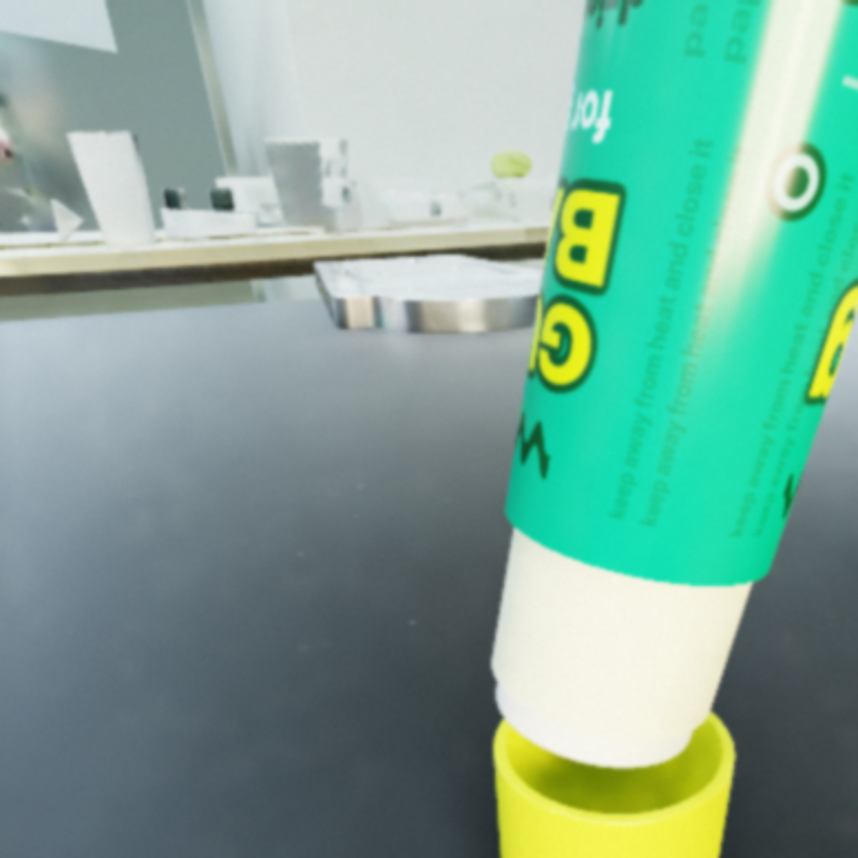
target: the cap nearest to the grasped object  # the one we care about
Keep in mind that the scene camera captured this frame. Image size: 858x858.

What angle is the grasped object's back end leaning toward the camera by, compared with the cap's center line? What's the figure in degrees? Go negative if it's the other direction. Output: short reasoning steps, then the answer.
If it were straight, the grasped object would be seen about 55° from end-on
It's seen about 61° from end-on
Its back end leans 61 - 55 = 6° away from the camera, so its bottom points toward the camera
So: -6
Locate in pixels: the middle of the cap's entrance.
[613, 741]
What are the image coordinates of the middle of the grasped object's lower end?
[592, 713]
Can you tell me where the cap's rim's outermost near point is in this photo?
[611, 814]
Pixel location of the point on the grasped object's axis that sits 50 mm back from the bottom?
[703, 263]
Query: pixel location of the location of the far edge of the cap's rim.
[614, 683]
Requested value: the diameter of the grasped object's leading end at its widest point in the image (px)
199 px
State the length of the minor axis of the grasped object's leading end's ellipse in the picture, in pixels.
98 px
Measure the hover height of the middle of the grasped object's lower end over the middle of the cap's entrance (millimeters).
4.5 mm
